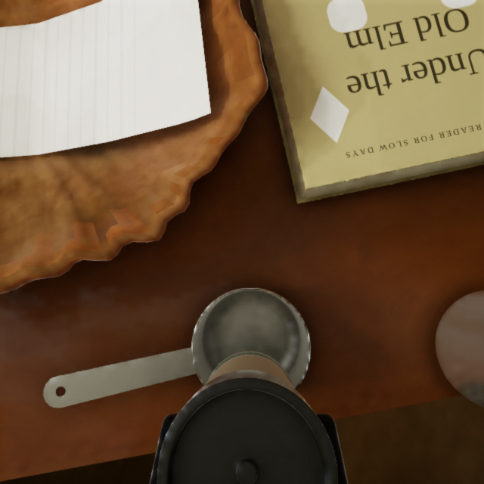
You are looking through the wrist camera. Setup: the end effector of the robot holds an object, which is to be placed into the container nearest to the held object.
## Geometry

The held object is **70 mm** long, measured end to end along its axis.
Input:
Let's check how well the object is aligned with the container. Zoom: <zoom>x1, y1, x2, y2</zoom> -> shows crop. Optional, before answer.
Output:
<zoom>120, 194, 410, 484</zoom>
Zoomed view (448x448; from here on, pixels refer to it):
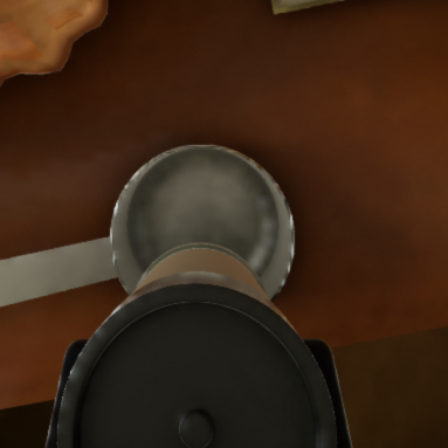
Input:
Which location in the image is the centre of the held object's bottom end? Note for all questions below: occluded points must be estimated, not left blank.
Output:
(200, 314)
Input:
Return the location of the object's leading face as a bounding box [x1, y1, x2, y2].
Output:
[132, 242, 269, 390]
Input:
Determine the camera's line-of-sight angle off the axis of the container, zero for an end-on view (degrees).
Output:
11°
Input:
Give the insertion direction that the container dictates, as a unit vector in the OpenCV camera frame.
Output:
[0.04, 0.11, 0.99]
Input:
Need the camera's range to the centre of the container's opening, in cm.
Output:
16.3 cm
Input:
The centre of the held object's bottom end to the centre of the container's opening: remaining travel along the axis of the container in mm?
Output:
Unclear when looking along the axis: roughly 15 to 32 mm. A look from the side would help.
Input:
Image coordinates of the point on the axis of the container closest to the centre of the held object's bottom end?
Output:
(200, 259)
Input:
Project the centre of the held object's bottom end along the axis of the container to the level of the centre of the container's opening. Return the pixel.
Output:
(201, 282)
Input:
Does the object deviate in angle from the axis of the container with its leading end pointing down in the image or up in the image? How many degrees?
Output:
Down, 8°
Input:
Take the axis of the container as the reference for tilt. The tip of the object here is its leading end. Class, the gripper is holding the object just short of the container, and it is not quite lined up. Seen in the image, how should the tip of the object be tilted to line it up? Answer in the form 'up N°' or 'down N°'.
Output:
up 8°
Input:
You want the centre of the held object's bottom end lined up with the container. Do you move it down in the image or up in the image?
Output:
Up
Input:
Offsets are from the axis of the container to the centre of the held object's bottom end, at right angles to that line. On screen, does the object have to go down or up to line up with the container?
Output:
Up
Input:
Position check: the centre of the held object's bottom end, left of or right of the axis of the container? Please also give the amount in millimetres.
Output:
Left, 0.1 mm
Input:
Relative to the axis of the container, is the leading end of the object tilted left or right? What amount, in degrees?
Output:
0°
